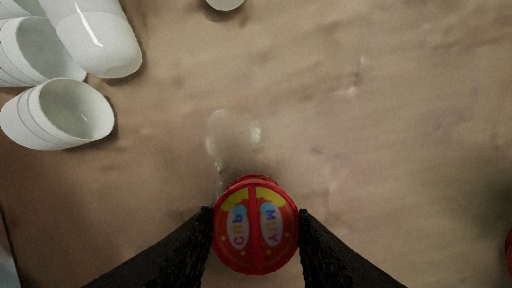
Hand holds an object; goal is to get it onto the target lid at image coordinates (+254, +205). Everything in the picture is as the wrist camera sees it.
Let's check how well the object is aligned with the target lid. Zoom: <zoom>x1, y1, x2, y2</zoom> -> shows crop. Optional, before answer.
<zoom>210, 128, 370, 288</zoom>
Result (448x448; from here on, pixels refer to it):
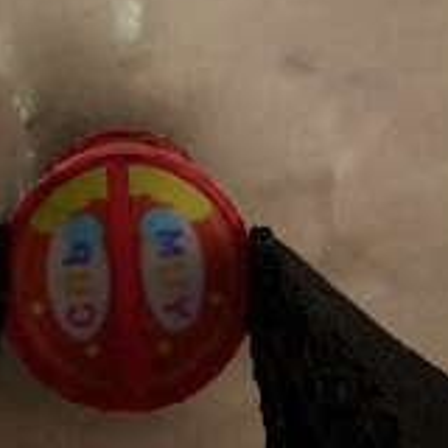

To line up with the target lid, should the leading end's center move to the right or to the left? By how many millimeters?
left, 0.7 mm

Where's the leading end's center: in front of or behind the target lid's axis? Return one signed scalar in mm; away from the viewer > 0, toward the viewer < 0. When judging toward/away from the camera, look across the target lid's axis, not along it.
-2.5

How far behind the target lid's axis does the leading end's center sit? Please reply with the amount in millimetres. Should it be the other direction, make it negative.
-2.5
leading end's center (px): (126, 267)
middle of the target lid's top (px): (124, 218)
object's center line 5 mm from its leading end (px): (126, 278)
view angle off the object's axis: 22 deg
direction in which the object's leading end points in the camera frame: [0.00, 0.04, 1.00]
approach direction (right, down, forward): [0.00, 0.02, 1.00]
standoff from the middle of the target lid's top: 38.4 mm
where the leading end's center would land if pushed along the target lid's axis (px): (126, 209)
